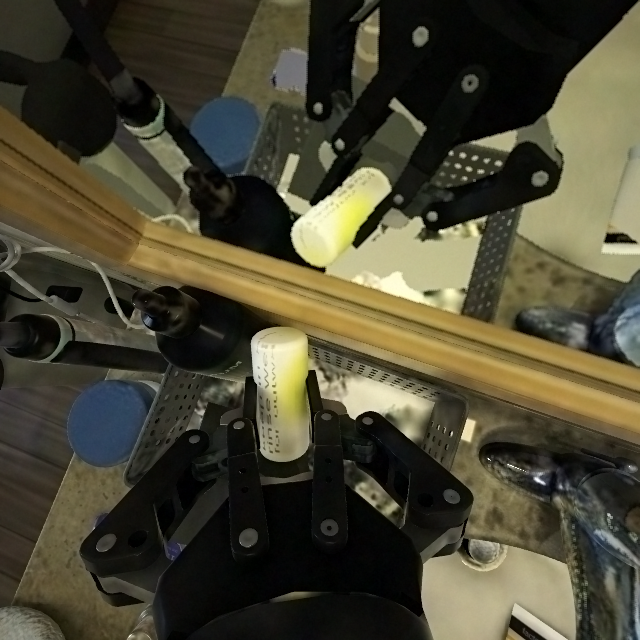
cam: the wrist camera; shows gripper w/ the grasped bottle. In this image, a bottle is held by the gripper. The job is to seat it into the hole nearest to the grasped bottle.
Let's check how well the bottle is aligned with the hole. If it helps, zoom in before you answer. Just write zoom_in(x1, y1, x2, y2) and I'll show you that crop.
zoom_in(190, 270, 470, 550)
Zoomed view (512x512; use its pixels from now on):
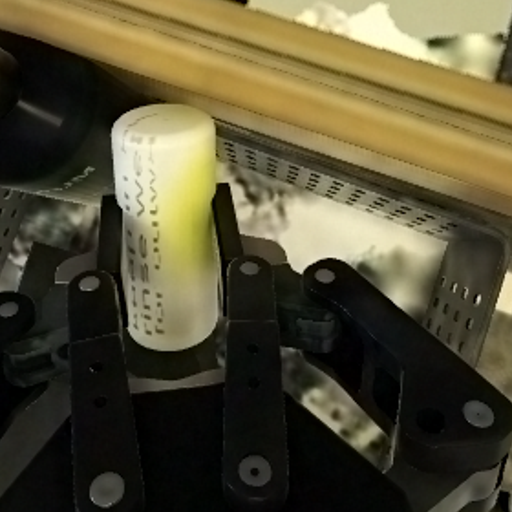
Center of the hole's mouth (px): (157, 355)
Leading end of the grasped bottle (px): (172, 324)
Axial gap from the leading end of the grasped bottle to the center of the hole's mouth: 14.7 mm
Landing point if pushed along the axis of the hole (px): (157, 359)
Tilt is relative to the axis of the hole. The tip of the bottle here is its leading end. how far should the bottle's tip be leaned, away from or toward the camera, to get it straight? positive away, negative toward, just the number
-13°
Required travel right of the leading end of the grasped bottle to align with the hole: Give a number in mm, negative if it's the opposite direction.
-0.6
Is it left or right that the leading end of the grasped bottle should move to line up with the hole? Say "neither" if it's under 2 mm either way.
neither
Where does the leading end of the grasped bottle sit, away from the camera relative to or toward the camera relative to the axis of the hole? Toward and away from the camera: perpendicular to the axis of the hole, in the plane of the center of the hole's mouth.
Toward
